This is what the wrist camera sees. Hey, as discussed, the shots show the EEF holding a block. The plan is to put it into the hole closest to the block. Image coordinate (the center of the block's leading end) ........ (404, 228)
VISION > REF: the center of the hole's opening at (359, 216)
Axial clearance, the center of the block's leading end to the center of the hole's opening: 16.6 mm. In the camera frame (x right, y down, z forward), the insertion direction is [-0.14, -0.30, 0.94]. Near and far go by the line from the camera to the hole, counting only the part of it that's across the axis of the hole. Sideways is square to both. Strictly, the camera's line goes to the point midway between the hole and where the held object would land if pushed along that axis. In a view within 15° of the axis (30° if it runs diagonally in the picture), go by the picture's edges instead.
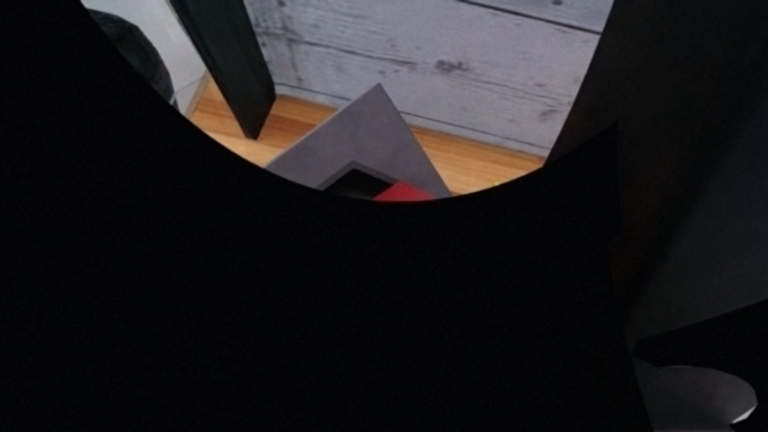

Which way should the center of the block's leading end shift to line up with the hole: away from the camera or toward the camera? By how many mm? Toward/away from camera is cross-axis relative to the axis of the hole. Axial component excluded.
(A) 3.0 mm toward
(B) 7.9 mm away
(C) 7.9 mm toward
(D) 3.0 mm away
C
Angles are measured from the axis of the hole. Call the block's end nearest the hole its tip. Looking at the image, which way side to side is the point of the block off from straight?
Right
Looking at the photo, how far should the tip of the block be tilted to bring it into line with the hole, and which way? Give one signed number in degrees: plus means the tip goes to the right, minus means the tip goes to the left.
-12°
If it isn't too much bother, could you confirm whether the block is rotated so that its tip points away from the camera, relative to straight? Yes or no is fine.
Yes
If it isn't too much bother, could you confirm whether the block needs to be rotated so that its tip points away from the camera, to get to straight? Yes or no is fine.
No
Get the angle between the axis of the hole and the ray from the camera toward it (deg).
18
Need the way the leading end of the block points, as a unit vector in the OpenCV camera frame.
[0.09, -0.29, 0.95]
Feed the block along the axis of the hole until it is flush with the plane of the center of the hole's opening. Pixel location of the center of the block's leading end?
(397, 216)
